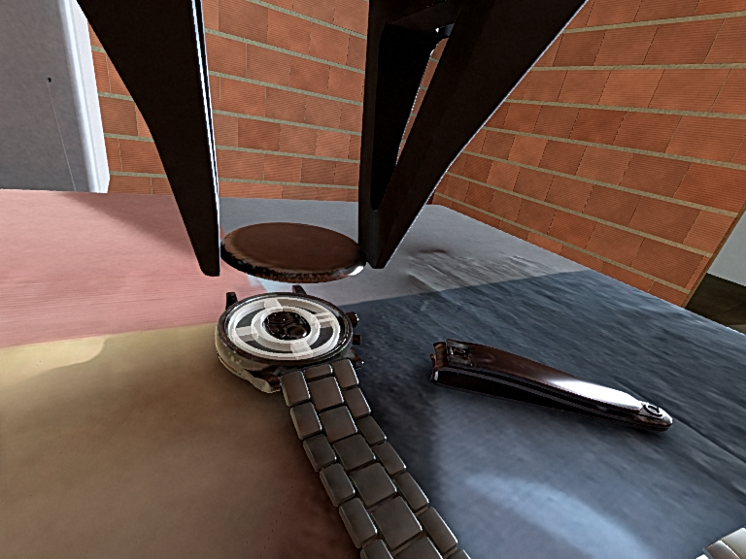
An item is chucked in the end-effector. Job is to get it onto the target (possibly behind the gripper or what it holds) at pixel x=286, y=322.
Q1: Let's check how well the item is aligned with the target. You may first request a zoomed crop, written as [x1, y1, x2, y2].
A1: [170, 160, 500, 490]
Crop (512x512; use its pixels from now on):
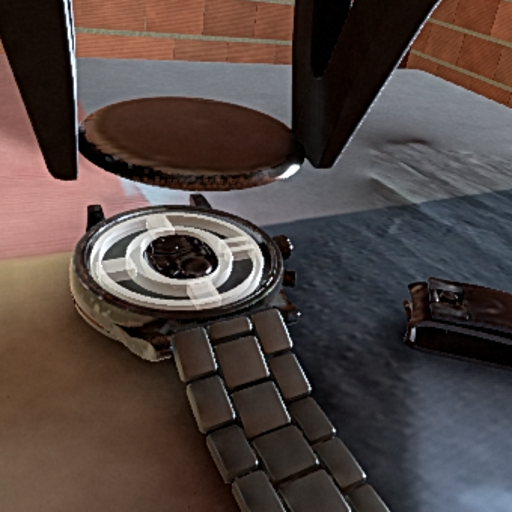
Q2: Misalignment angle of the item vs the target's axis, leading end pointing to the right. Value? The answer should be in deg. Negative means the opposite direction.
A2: 1
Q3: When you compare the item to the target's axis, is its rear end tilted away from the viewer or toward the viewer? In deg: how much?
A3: toward, 1°
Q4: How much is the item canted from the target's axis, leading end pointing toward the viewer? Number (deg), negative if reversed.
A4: -1
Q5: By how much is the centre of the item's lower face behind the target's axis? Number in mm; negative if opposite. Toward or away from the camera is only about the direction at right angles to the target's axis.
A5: -10.3
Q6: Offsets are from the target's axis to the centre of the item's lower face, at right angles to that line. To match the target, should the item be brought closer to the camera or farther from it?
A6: Farther
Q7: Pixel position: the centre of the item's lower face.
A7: (195, 143)
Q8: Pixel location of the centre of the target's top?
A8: (180, 251)
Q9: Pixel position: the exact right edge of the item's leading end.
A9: (302, 151)
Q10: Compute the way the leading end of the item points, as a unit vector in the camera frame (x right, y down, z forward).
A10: [-0.16, 0.89, 0.43]
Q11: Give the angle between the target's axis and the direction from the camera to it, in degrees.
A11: 57°
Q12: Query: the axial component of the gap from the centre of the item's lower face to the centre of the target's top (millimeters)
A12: 29.5 mm
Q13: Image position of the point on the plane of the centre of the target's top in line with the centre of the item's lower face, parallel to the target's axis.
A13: (184, 280)
